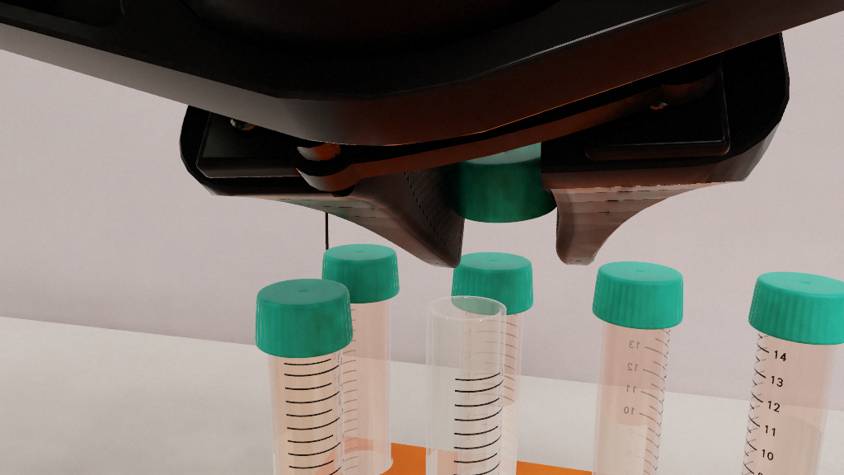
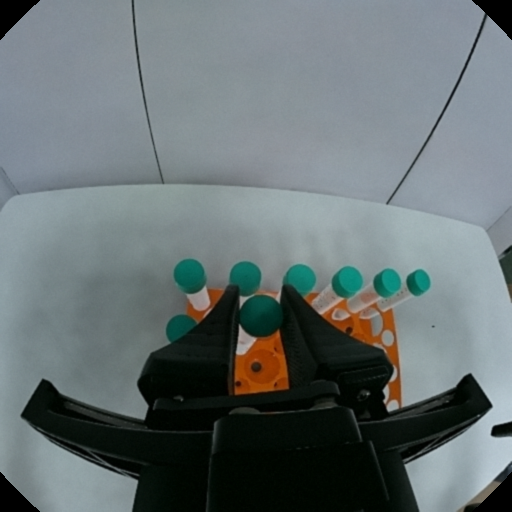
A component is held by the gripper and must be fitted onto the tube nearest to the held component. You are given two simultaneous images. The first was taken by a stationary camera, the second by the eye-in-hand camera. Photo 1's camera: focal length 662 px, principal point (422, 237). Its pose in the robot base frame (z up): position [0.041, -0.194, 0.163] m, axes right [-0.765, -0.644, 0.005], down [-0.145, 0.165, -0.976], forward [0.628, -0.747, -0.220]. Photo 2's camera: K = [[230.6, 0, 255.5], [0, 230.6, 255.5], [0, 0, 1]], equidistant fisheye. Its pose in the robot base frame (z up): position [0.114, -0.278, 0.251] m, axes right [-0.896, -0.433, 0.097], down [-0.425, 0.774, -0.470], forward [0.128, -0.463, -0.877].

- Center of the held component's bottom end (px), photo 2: (260, 317)
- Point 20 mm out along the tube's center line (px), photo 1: (468, 212)
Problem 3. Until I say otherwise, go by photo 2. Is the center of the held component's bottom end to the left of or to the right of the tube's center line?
Right
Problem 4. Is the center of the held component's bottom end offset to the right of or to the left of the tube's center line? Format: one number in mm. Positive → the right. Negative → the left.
7
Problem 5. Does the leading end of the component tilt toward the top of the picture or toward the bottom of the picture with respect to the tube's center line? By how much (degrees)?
10 degrees up
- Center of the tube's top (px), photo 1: (466, 307)
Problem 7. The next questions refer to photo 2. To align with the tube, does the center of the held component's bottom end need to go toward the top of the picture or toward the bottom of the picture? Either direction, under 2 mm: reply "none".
Down
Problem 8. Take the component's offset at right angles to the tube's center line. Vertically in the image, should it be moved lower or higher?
Lower
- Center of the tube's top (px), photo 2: (244, 331)
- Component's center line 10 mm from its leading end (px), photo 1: (502, 157)
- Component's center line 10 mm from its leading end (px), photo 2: (261, 315)
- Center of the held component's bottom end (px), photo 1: (505, 204)
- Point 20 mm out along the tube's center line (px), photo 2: (246, 325)
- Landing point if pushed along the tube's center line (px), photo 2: (256, 325)
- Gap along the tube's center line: 21 mm
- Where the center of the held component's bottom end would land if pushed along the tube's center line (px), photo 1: (502, 303)
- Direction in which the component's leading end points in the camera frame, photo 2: [-0.03, 0.31, 0.95]
